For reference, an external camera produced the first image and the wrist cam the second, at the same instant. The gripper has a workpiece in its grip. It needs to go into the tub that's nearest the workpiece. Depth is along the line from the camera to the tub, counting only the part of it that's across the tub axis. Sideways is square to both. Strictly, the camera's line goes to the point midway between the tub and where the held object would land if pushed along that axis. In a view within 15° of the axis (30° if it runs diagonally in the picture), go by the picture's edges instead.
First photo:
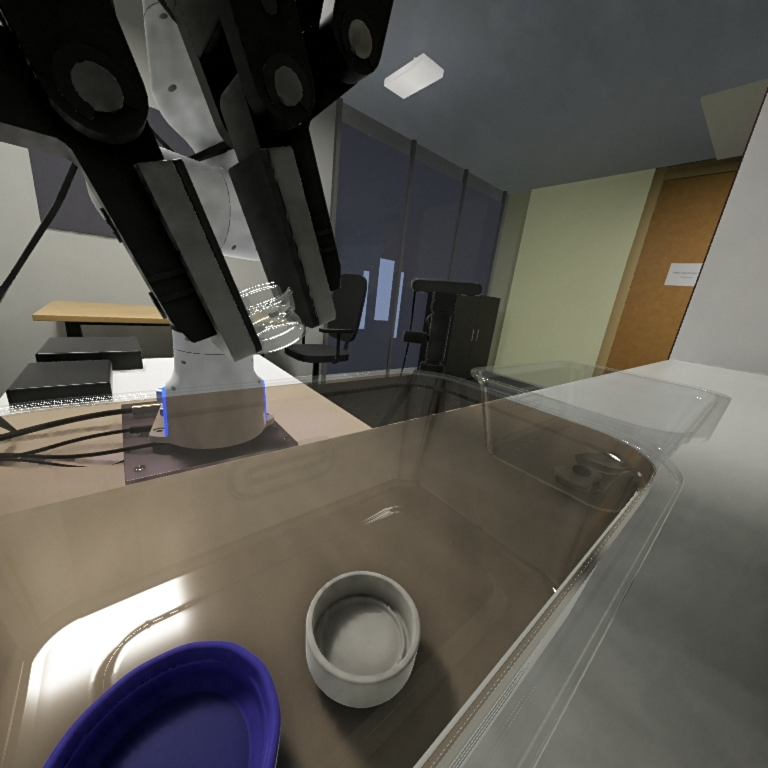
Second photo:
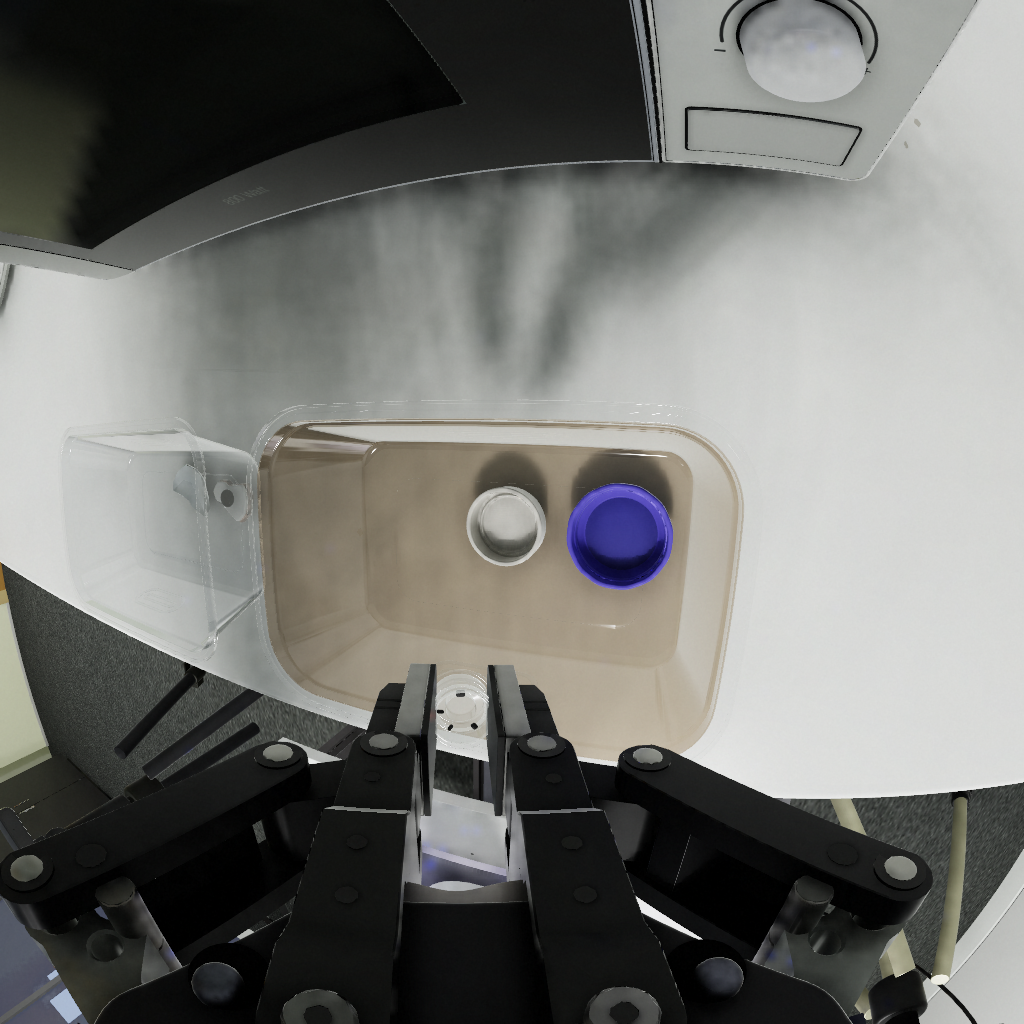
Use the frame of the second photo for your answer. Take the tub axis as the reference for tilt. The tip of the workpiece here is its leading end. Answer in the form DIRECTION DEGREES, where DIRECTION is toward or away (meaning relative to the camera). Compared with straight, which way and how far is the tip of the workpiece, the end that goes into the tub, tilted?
away 21
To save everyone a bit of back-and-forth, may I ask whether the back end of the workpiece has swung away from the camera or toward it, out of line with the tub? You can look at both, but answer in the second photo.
Toward
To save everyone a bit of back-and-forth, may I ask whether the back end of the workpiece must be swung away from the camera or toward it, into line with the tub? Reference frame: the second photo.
Away
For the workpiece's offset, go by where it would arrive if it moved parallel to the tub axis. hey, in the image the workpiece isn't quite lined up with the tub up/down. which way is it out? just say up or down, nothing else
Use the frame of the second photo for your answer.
down
